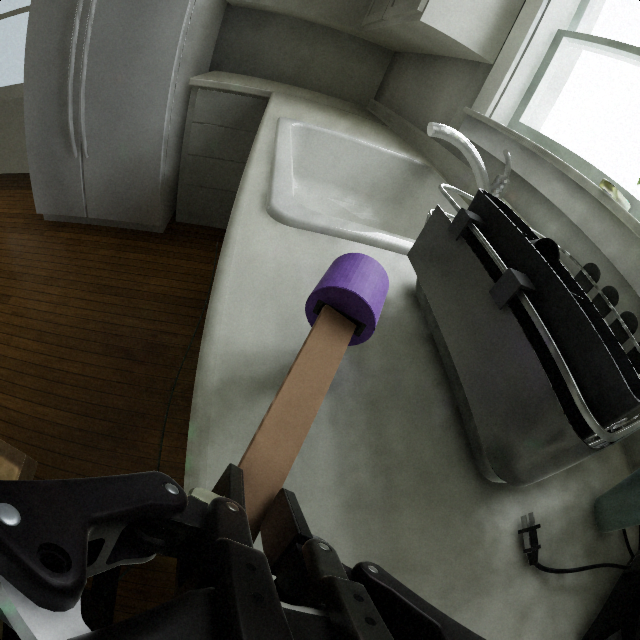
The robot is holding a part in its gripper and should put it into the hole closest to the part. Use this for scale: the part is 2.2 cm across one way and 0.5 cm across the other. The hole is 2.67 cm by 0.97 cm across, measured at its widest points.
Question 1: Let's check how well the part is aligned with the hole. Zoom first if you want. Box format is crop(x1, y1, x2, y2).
crop(240, 220, 450, 430)
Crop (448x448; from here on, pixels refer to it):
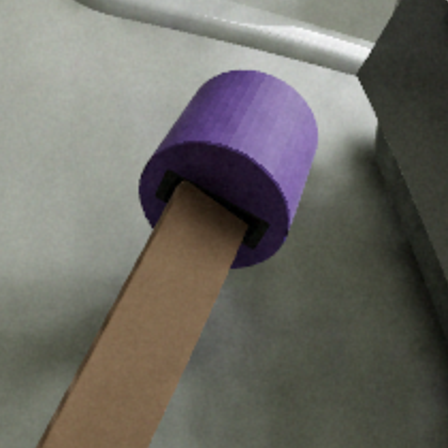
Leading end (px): [213, 205]
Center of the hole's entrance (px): [211, 210]
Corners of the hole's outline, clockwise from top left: [174, 175], [261, 221], [247, 243], [163, 198]
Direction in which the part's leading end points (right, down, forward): [0.39, -0.74, 0.55]
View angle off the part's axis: 54.5 deg
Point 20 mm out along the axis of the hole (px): [187, 257]
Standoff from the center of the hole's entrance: 1.4 mm
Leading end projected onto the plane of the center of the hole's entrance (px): [214, 203]
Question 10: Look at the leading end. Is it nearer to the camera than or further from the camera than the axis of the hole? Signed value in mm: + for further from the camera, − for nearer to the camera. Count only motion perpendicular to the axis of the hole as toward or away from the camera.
-2.8
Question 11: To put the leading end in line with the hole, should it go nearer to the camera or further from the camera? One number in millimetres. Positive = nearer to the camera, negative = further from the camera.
-2.8
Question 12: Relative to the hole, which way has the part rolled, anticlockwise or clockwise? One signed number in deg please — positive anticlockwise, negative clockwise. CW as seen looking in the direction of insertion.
-14.4
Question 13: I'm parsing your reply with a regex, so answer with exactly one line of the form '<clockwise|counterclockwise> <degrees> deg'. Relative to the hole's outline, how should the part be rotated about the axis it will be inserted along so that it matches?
counterclockwise 14.4 deg
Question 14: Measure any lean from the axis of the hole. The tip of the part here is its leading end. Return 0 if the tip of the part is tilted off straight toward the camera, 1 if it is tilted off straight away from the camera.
0
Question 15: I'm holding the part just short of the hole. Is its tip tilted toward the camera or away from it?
Toward the camera.
